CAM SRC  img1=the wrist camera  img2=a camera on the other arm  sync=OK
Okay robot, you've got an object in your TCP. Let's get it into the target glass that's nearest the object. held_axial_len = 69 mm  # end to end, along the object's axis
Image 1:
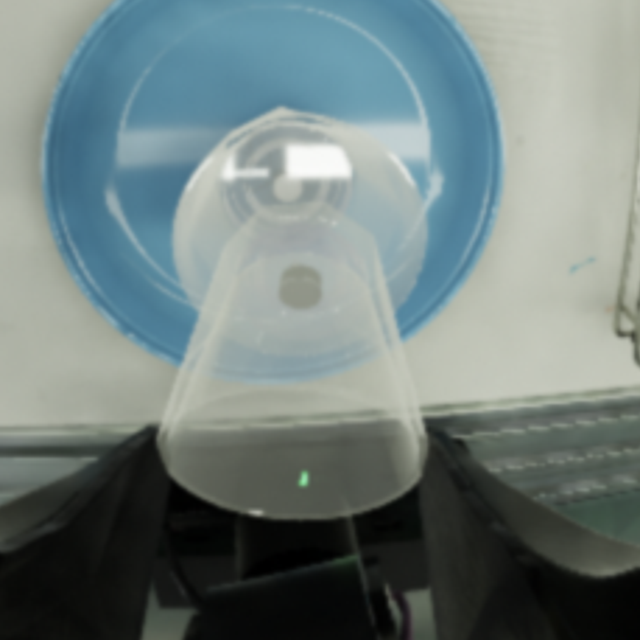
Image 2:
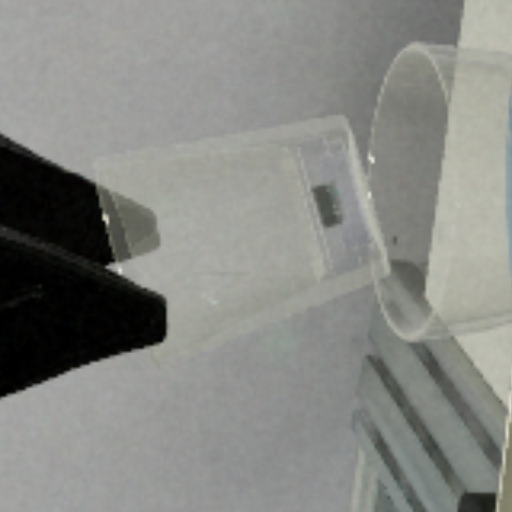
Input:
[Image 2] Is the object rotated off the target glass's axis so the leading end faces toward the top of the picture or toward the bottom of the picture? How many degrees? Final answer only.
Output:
Up, 16°
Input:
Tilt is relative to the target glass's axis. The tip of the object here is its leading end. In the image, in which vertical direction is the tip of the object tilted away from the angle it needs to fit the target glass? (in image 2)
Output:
Up
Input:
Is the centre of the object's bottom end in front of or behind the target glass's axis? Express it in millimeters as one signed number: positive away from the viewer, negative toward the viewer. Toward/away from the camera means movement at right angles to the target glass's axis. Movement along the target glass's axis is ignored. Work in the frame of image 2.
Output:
+1.1
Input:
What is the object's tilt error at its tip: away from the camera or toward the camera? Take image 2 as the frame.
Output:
The tip is off by 14° toward the camera.
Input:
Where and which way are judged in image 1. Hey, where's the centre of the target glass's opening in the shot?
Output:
(302, 245)
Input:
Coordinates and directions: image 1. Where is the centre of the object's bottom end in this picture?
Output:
(302, 260)
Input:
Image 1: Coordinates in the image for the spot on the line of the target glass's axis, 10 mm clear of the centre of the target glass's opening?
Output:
(304, 257)
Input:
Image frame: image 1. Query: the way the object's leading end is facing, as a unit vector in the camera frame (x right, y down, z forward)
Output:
[-0.01, -0.75, 0.67]
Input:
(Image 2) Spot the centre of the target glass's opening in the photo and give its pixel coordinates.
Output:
(408, 193)
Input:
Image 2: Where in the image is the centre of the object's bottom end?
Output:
(367, 194)
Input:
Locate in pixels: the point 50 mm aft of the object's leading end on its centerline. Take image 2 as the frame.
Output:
(190, 246)
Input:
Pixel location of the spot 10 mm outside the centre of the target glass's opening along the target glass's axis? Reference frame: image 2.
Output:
(372, 193)
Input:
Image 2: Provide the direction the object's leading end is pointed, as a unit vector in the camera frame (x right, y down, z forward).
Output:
[0.93, -0.27, -0.24]
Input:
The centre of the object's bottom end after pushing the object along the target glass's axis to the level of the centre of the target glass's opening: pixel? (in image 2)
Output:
(407, 193)
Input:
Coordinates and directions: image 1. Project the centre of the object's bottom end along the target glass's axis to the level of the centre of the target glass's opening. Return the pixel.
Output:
(299, 246)
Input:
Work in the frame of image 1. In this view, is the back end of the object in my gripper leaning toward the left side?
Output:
Yes
